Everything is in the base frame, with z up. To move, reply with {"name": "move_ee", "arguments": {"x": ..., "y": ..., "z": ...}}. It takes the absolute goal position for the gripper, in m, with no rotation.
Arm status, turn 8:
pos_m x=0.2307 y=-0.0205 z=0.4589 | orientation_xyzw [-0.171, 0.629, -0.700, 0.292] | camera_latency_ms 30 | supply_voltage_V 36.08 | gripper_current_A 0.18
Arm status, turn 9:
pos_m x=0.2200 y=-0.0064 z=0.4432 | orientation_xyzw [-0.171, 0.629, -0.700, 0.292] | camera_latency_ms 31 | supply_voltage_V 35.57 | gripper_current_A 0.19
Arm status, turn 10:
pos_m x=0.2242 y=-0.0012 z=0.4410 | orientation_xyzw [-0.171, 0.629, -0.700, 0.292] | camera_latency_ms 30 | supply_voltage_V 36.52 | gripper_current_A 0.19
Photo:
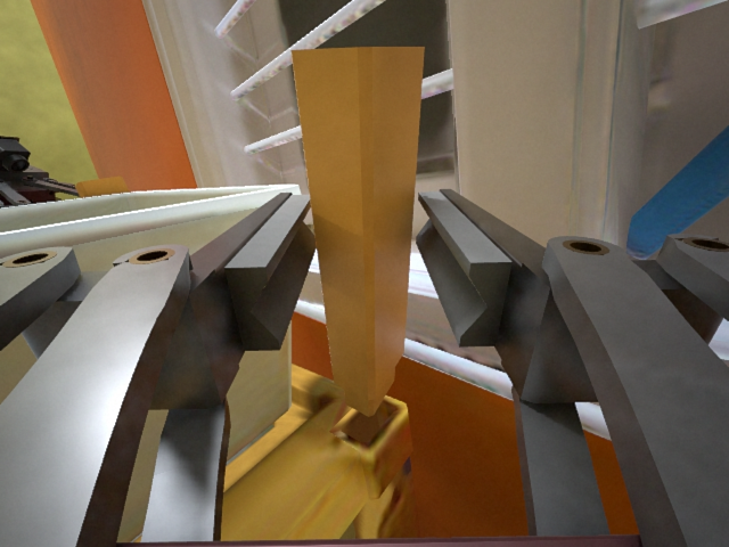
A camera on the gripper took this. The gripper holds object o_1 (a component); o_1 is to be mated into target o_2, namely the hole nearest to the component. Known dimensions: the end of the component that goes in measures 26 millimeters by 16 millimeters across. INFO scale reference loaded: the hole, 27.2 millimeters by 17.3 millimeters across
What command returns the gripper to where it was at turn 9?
{"name": "move_ee", "arguments": {"x": 0.2200, "y": -0.0064, "z": 0.4432}}
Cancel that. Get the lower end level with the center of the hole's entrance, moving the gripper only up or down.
{"name": "move_ee", "arguments": {"x": 0.2242, "y": -0.0012, "z": 0.4288}}
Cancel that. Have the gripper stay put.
{"name": "move_ee", "arguments": {"x": 0.2242, "y": -0.0012, "z": 0.4410}}
